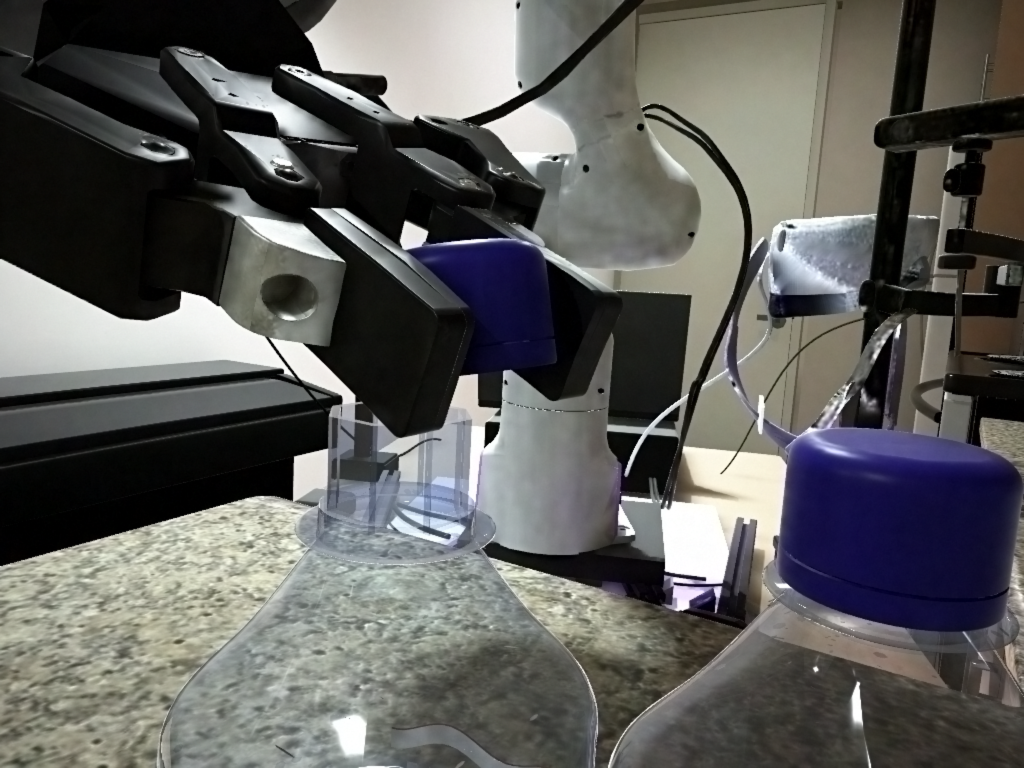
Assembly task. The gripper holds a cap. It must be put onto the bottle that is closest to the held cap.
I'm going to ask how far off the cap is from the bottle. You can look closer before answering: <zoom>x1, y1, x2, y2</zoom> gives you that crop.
<zoom>250, 10, 760, 520</zoom>
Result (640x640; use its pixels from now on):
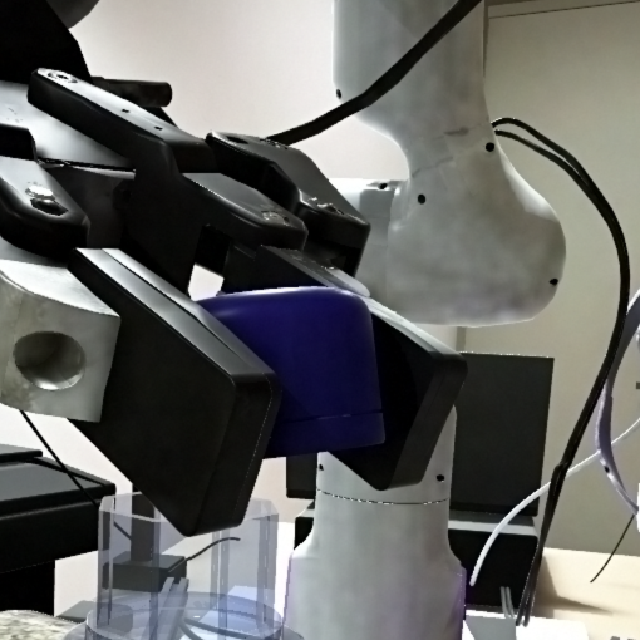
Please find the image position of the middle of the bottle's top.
(189, 504)
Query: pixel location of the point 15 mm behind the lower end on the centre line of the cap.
(264, 343)
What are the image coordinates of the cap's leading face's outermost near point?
(280, 457)
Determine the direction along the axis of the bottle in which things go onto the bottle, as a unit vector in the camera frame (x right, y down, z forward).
[-0.06, 0.99, 0.14]
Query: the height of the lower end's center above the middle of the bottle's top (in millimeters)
6.3
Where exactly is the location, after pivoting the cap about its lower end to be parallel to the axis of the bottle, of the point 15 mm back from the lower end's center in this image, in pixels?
(283, 342)
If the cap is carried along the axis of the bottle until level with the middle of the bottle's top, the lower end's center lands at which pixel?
(275, 500)
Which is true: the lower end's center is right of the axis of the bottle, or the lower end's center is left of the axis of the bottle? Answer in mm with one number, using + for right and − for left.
11.3
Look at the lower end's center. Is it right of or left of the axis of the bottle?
Right
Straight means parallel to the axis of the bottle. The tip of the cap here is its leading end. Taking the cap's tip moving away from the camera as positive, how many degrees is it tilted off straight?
-6°
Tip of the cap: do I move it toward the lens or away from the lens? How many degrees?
Away from the lens, 6°
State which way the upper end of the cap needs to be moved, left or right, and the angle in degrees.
Right, 9 degrees
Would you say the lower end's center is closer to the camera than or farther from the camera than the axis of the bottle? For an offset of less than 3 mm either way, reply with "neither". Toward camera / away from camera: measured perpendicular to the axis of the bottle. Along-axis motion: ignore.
Farther
